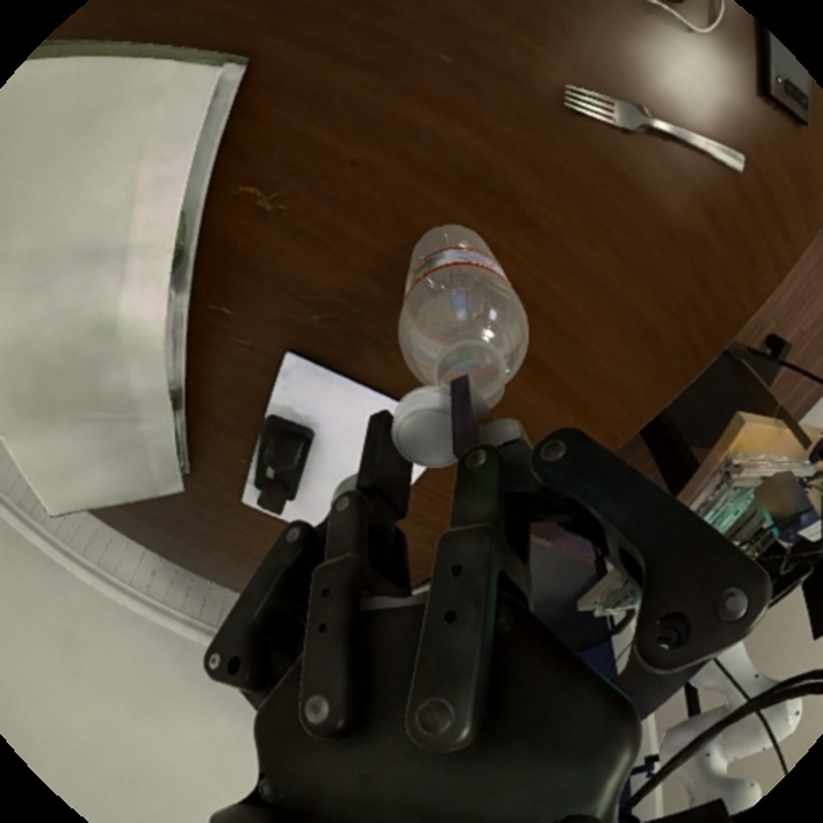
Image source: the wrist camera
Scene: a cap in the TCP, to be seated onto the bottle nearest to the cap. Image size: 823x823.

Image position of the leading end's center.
(433, 420)

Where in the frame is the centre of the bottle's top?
(472, 388)

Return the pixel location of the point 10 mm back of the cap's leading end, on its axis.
(431, 436)

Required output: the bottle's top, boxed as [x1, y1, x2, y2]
[439, 359, 504, 414]

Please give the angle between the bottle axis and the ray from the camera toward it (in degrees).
35°

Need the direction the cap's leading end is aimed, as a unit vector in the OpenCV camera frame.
[0.12, -0.53, 0.84]

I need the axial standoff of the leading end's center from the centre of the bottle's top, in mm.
8.0 mm

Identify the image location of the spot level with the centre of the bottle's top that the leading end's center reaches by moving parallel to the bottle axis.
(433, 406)

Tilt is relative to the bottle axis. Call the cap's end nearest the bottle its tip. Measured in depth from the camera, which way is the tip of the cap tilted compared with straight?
Away from the camera

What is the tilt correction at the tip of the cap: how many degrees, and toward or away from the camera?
6° toward the camera

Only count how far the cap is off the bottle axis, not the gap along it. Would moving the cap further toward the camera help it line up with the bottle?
Yes

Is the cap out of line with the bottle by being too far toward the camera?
No

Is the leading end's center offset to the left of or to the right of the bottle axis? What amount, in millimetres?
Left, 15.1 mm

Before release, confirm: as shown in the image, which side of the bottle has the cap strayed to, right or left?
Left

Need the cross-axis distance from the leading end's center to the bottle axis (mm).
16.7 mm
